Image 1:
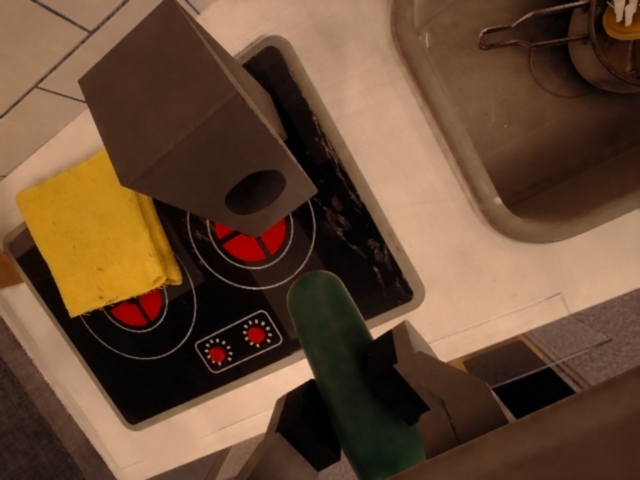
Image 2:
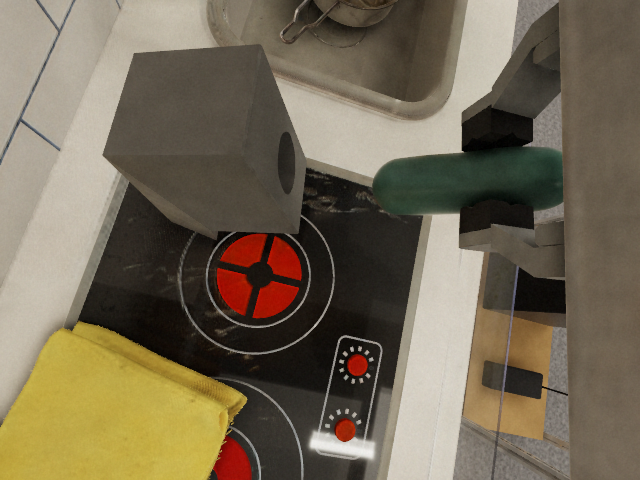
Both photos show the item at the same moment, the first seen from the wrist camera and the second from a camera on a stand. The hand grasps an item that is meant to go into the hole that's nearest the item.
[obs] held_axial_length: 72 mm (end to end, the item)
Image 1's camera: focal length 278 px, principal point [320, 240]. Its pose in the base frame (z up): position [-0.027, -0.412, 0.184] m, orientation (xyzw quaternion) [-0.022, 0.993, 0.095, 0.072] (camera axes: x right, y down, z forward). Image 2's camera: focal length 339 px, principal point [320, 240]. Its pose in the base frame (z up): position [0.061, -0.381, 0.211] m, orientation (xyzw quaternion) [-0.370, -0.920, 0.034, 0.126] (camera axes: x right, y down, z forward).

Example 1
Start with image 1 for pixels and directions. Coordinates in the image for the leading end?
[306, 276]
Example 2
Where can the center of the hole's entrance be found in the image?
[257, 193]
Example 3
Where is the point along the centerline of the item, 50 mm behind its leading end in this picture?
[368, 409]
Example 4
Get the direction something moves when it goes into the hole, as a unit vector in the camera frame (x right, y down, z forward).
[-0.53, -0.79, 0.31]
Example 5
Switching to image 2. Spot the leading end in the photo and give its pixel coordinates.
[373, 188]
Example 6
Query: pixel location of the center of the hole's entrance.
[287, 162]
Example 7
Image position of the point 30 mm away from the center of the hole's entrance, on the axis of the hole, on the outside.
[360, 162]
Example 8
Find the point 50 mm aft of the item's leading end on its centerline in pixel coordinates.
[506, 181]
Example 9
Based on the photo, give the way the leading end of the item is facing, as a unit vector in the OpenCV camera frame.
[-0.91, -0.01, 0.41]
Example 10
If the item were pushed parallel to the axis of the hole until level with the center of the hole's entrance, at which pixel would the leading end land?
[294, 187]
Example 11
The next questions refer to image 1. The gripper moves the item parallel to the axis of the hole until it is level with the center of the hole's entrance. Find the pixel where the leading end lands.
[266, 210]
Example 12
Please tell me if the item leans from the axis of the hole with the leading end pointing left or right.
Right
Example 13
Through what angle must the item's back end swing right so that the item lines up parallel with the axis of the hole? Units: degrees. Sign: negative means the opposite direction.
6
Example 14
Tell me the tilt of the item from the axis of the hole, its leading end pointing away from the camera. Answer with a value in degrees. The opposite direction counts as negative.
13
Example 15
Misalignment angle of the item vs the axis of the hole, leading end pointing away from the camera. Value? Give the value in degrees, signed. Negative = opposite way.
13
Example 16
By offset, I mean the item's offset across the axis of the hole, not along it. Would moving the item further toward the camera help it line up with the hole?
Yes
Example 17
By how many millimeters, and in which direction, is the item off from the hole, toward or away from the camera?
14.9 mm away from the camera
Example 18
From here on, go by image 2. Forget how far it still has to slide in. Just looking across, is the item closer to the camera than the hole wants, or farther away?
farther away
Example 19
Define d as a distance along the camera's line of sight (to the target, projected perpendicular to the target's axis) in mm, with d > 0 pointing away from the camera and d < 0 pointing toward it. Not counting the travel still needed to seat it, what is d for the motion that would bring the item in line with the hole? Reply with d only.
-10.8
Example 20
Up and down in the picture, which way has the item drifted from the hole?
Down
